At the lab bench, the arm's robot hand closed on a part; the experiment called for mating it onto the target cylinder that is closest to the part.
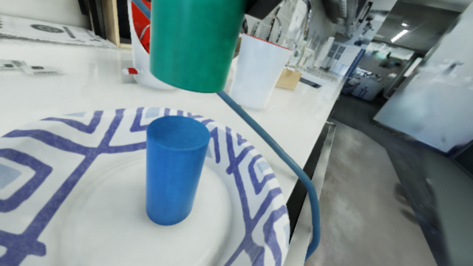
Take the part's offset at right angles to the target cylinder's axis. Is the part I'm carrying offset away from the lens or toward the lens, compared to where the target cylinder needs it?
It's offset toward the lens.
